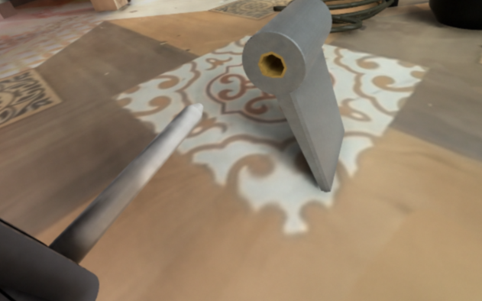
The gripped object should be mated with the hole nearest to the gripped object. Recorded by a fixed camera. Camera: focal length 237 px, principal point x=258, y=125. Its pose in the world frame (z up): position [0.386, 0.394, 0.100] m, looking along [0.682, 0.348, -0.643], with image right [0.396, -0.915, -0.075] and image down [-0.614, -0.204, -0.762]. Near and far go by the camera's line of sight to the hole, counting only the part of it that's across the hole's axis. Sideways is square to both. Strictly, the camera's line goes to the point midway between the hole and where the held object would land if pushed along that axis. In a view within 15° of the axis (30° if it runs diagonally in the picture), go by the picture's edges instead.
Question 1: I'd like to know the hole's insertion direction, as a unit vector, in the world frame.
[1.00, 0.00, 0.00]
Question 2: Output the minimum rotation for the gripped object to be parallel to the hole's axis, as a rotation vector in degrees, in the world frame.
[0, 3, 0]
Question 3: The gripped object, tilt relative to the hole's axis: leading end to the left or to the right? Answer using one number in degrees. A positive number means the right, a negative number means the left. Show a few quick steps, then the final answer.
Leading end at x=200, y=105
30 mm back along its center line: x=114, y=200
If it were straight, that would be at x=109, y=195
The difference has a component of 6.2 px to the right
At about 5.48 px/mm, that's 6.2 / 5.48 = 1.1 mm
Its tail end leans asin(1.1 / 30) = 2° that way, so its leading end points to the left
=> -2
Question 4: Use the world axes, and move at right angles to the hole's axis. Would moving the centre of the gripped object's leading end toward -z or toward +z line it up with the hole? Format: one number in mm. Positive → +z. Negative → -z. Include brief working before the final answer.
Move to the right ≈ 8.0 mm, along [0.00, -0.74, -0.67]
Move away from the viewer ≈ -6.1 mm, along [0.00, 0.67, -0.74]
z: 8.0 × -0.67 + -6.1 × -0.74 = -0.8 mm
=> -0.8
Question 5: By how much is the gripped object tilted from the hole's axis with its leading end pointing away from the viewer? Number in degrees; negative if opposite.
-2
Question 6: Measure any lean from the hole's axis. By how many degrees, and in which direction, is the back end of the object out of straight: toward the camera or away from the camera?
2°, away from the camera
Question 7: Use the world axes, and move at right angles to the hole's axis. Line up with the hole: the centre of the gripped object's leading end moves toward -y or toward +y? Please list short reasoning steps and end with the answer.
Move to the right ≈ 8.0 mm, along [0.00, -0.74, -0.67]
Move away from the viewer ≈ -6.1 mm, along [0.00, 0.67, -0.74]
y: 8.0 × -0.74 + -6.1 × 0.67 = -10.0 mm
=> -y
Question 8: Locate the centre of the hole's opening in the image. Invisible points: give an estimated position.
x=272, y=66
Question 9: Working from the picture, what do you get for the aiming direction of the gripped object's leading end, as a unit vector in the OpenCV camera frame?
[0.39, -0.65, 0.65]
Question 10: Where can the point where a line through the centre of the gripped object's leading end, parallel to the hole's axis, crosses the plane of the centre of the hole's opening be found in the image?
x=245, y=60
